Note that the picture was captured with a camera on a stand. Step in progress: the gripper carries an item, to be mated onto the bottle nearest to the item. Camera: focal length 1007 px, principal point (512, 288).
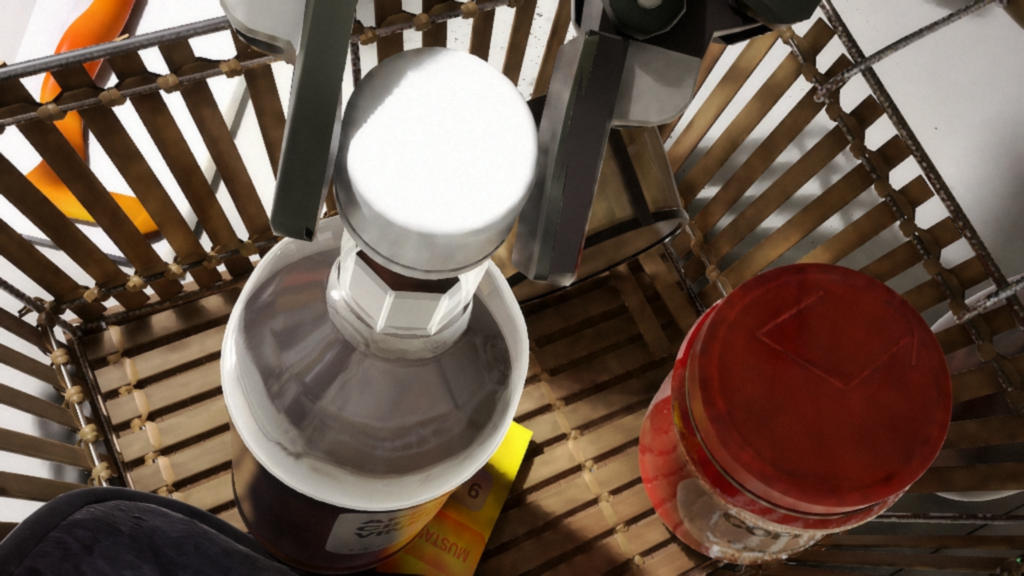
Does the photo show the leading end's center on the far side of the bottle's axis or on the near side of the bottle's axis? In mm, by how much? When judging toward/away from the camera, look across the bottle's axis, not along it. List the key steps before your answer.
Leading end at (426, 187), bottle at (419, 235)
Gap along the axis ≈ 13.1 mm
Pushed straight on, it lands at (414, 222)
Its miss has a component of 10.8 px to the far side
Scale that way ≈ 5.0 px/mm
Offset = 10.8 / 5.0 = 2.2 mm
Answer: 2.2 mm to the far side
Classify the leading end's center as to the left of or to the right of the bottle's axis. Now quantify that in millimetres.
1.5 mm left
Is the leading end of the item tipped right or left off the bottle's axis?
left
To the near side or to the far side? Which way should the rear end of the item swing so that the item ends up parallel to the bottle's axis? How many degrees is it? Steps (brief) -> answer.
Leading end at (426, 187)
20 mm back along its center line: (448, 138)
If it were straight, that would be at (447, 122)
The difference has a component of 14.0 px to the near side
At about 5.69 px/mm, that's 14.0 / 5.69 = 2.5 mm
Its rear end leans asin(2.5 / 20) = 7° that way, so its leading end points to the far side
Answer: 7° to the far side
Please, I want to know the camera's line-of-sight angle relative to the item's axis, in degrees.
23
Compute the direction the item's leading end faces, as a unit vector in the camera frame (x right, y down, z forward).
[-0.24, 0.27, 0.93]
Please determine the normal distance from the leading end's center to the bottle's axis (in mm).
2.6
